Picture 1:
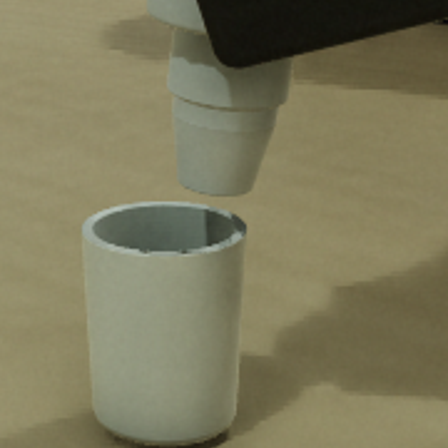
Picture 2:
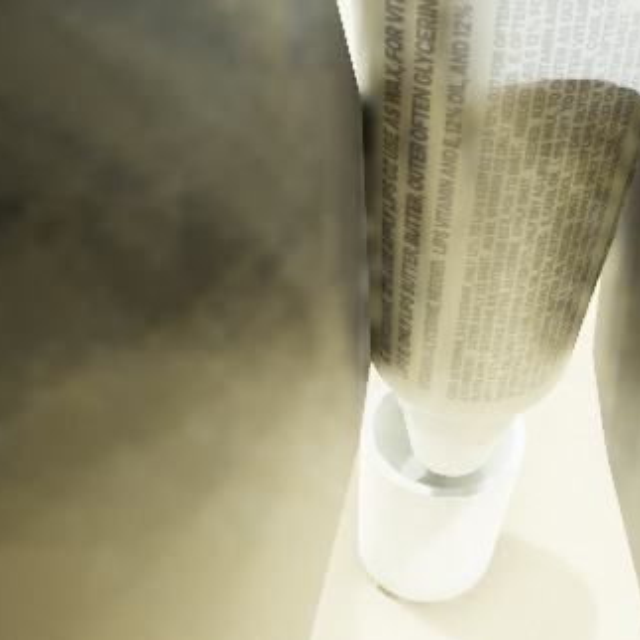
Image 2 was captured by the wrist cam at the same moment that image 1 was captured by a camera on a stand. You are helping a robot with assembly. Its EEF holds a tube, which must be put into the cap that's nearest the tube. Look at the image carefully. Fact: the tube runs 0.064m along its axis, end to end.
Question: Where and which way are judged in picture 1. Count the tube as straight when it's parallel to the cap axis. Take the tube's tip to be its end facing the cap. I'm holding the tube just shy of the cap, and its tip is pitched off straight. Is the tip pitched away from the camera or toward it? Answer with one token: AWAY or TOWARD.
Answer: AWAY
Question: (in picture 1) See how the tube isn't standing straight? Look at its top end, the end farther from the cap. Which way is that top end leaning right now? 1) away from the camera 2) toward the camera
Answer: 2
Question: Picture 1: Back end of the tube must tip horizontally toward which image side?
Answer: Left
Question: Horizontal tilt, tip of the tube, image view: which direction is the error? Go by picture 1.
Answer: Left
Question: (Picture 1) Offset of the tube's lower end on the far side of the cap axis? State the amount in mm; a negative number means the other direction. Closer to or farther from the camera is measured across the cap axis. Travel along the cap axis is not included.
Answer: 0
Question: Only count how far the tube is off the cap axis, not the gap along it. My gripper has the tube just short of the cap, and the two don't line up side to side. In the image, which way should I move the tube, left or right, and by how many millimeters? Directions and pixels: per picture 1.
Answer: Left, 5 mm
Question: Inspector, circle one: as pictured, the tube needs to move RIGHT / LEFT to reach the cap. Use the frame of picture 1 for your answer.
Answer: Left
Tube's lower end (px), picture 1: (214, 188)
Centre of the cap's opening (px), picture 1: (163, 227)
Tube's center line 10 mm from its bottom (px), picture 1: (228, 81)
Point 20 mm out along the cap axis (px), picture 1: (162, 11)
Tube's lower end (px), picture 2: (450, 444)
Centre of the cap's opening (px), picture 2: (443, 430)
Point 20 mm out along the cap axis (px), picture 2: (473, 270)
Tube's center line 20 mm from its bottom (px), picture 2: (475, 300)
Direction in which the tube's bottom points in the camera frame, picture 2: [-0.06, 0.53, 0.85]
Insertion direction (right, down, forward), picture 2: [-0.09, 0.62, 0.78]
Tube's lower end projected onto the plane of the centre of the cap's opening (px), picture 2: (445, 471)
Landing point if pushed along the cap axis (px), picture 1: (214, 227)
